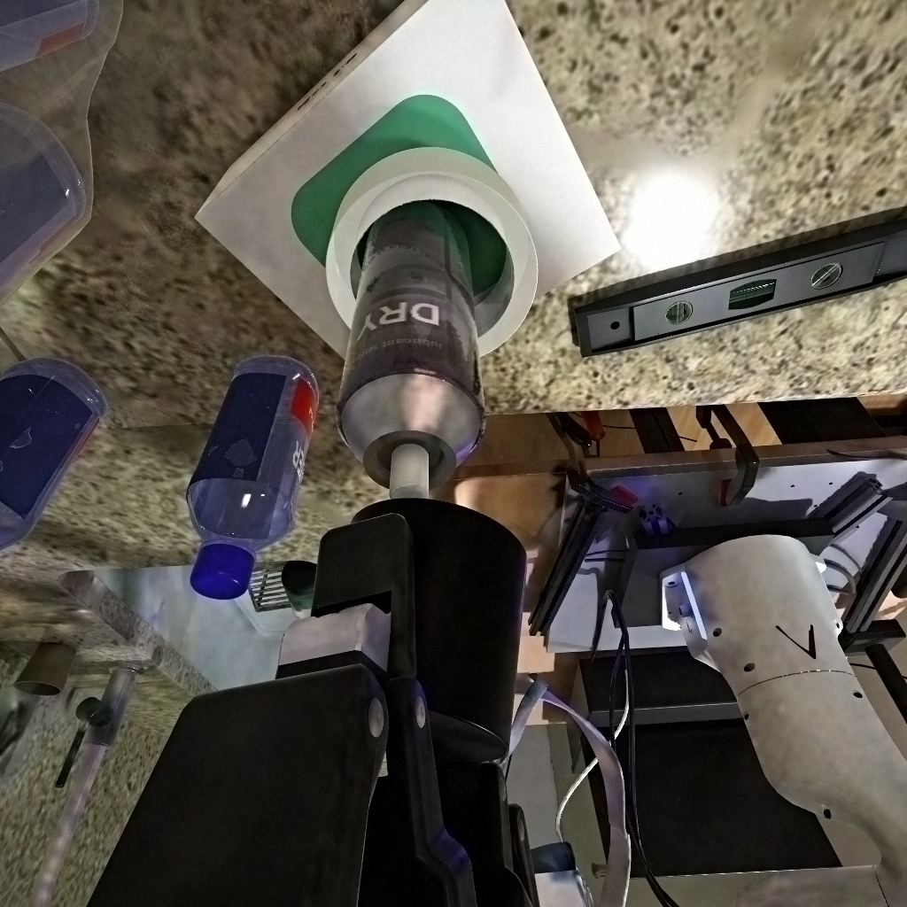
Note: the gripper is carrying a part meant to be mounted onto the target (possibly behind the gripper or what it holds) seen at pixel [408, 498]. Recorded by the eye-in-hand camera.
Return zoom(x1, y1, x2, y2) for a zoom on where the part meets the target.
zoom(290, 470, 550, 730)
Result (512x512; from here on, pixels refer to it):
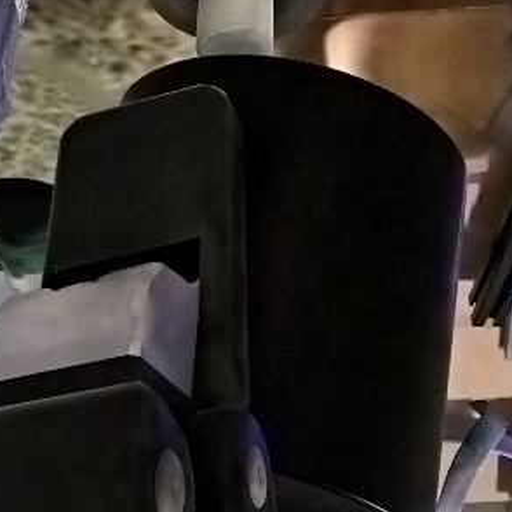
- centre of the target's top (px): (234, 54)
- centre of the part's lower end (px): (289, 159)
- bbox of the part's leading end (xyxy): [116, 52, 467, 244]
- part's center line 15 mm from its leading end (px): (267, 256)
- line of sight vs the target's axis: 52°
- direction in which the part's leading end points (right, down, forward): [0.18, -0.75, 0.64]
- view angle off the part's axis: 61°
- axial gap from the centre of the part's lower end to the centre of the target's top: 17.5 mm
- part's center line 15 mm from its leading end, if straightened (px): (290, 256)
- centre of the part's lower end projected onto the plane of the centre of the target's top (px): (288, 62)
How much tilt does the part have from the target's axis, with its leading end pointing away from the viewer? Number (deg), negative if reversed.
-3
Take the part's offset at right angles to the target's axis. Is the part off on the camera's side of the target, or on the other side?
the other side
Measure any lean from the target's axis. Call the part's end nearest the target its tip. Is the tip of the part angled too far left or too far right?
Too far right
